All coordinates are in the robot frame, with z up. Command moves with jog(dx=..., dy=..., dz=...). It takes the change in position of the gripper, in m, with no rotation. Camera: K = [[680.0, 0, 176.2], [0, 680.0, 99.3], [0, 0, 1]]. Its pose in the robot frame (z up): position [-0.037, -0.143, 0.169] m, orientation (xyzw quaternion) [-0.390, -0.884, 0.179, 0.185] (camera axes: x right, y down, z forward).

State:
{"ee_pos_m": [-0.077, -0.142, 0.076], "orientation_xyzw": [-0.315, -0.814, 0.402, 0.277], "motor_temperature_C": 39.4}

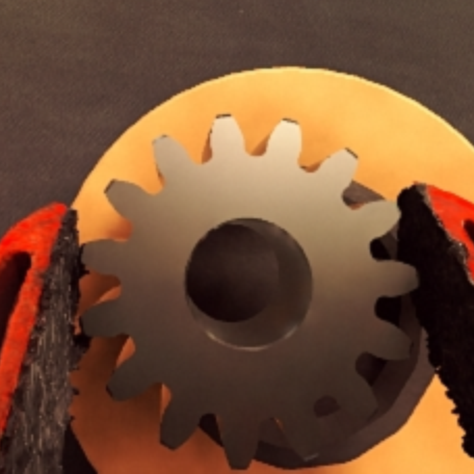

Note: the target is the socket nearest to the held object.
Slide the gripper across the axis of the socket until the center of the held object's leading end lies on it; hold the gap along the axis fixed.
jog(dx=-0.001, dy=0.012, dz=0.001)
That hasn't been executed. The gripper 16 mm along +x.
jog(dx=0.016, dy=0.000, dz=0.000)
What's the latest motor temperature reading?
39.4 C
